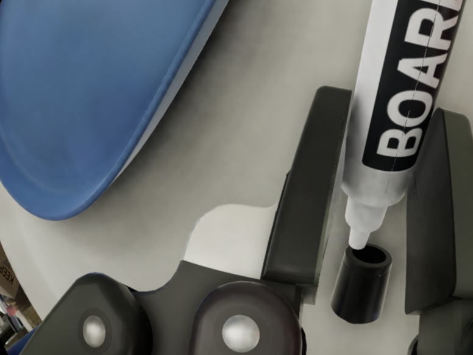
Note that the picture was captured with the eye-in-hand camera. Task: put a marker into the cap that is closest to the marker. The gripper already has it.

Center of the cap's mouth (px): [369, 254]
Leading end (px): [356, 244]
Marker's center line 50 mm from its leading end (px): [397, 86]
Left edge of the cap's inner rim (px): [352, 250]
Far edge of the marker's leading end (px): [358, 238]
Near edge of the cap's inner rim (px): [367, 262]
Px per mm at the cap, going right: 3.2
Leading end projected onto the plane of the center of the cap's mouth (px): [354, 253]
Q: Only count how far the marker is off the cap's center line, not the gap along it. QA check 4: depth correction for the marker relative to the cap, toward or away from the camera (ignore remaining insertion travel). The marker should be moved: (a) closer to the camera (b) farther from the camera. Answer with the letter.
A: b
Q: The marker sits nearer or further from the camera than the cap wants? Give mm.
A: Nearer, 1.8 mm.
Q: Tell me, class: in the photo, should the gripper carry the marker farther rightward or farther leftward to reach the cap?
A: It should carry it farther rightward.
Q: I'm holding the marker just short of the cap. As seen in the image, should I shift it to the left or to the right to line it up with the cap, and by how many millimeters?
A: To the right, 4.5 mm
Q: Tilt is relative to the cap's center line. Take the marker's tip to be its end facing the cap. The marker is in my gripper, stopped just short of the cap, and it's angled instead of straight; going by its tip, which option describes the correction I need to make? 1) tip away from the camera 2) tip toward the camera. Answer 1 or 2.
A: 2
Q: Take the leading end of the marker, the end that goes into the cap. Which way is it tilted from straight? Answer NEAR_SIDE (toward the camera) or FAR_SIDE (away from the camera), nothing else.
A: FAR_SIDE
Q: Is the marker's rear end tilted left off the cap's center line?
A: No
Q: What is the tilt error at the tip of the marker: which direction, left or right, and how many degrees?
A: Left, 2°
